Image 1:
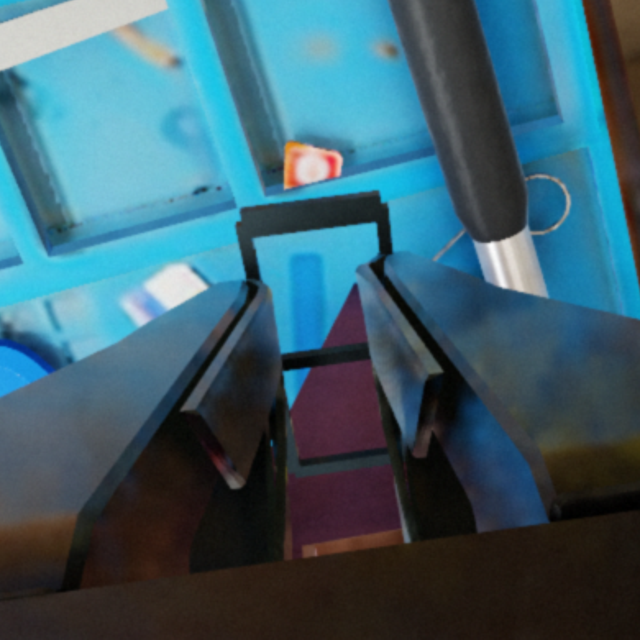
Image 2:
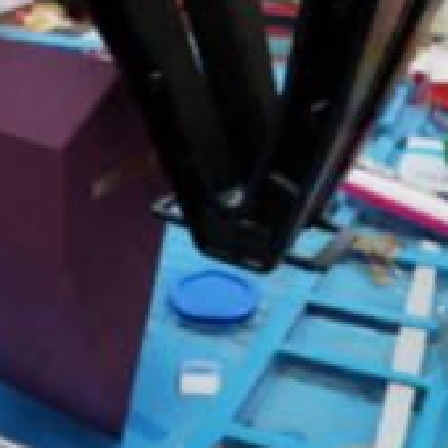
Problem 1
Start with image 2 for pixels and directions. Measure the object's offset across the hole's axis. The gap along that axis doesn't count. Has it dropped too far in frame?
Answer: Yes
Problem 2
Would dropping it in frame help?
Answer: No
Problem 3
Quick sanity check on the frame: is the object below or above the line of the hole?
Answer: Below
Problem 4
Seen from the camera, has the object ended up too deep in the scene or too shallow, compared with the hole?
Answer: Too deep
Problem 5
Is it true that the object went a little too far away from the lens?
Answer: Yes
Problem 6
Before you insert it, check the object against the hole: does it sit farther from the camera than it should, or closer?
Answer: Farther
